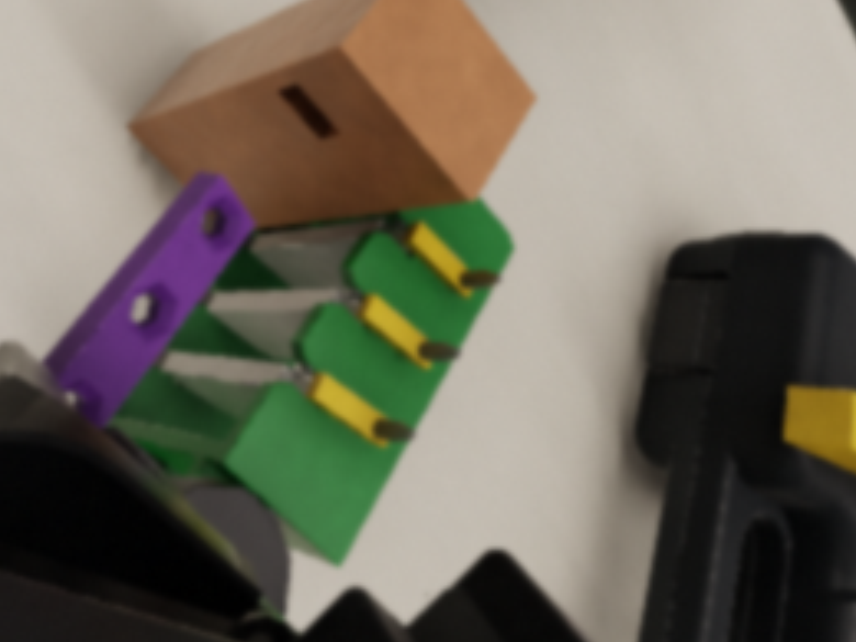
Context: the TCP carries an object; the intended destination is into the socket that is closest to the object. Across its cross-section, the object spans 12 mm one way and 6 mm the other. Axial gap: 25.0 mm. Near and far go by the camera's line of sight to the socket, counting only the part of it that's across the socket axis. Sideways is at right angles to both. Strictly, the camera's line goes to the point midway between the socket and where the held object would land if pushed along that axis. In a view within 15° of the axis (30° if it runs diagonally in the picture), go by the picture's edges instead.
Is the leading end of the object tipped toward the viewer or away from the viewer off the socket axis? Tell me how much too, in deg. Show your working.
If it were straight, the object would be seen about 66° from end-on
It's seen about 65° from end-on
Its rear end leans 66 - 65 = 1° toward the viewer, so its leading end points away from the viewer
So: 1° away

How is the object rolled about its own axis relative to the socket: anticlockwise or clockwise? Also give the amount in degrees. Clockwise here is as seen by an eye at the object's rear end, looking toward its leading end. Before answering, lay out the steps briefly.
Across its leading end, its midline runs from (209, 171) to (244, 222)
Matched to the socket, that would run from (203, 172) to (251, 222)
So it's rolled about 17° clockwise
So: 17° clockwise

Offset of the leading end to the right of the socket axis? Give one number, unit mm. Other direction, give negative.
-2.0

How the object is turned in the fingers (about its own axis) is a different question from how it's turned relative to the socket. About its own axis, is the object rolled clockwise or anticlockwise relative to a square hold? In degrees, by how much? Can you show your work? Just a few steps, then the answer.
Across its leading end, its midline runs from (209, 171) to (244, 222)
Square in the fingers, that would run from (204, 172) to (250, 222)
So it's rolled about 15° clockwise
So: 15° clockwise

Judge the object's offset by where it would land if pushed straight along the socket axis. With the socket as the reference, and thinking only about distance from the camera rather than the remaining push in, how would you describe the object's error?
Closer to the camera than the target

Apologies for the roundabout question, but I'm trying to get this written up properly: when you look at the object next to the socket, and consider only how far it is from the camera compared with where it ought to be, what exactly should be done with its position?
Move it farther from the camera
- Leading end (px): (227, 197)
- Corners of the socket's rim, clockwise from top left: (276, 90), (297, 83), (341, 134), (320, 139)
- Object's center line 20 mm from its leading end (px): (154, 290)
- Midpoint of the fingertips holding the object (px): (29, 443)
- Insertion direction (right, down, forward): [0.52, -0.69, 0.50]
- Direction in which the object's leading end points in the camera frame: [0.51, -0.69, 0.51]
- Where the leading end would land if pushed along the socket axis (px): (307, 96)
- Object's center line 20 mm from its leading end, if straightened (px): (154, 291)
